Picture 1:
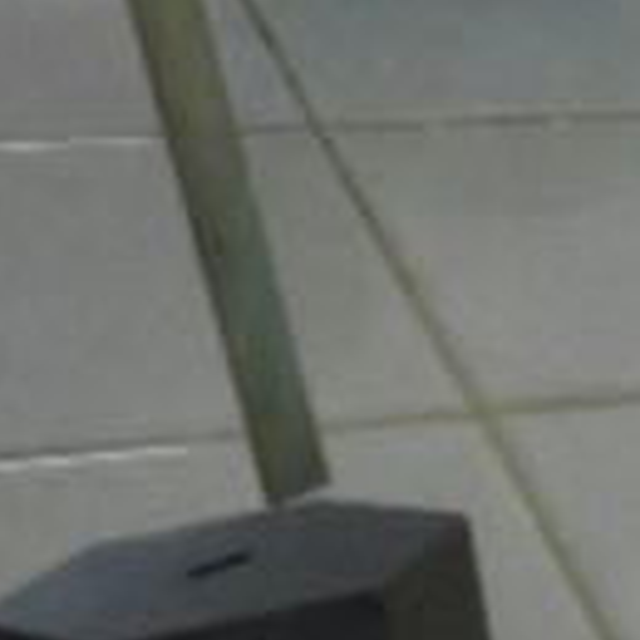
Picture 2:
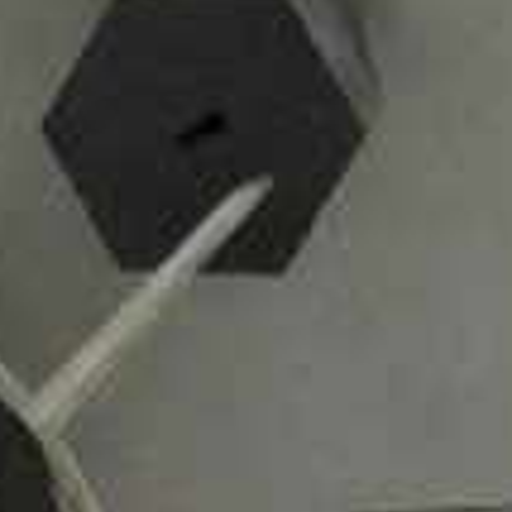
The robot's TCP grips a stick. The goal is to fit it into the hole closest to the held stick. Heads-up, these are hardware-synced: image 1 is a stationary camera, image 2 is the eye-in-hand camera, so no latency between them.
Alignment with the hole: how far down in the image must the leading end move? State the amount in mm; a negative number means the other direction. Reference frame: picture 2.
-6

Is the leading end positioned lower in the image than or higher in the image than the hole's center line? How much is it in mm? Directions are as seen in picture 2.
Lower, 6 mm

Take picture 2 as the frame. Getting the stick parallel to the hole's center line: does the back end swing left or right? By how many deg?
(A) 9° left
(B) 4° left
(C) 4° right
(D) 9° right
C

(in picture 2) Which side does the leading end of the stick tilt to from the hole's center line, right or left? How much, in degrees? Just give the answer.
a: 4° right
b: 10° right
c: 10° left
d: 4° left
a

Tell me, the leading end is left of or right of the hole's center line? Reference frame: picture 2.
Right

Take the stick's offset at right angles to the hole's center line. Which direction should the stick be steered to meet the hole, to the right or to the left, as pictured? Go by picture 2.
It should be steered to the left.

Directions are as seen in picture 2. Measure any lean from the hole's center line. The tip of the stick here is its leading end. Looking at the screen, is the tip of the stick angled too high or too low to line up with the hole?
Too high
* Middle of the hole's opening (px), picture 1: (220, 565)
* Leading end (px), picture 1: (300, 494)
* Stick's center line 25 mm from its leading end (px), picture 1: (199, 123)
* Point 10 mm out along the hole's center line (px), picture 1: (189, 427)
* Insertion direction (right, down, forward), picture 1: [0.15, 0.94, 0.30]
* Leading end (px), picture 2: (251, 189)
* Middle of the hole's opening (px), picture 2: (200, 130)
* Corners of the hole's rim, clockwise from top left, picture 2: (174, 135), (218, 110), (227, 126), (183, 150)
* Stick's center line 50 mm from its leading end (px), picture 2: (158, 290)
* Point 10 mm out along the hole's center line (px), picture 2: (189, 138)
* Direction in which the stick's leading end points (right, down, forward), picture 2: [0.25, -0.05, 0.97]
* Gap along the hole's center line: 5 mm
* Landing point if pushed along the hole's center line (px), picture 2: (256, 184)
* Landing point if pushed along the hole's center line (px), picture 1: (314, 564)
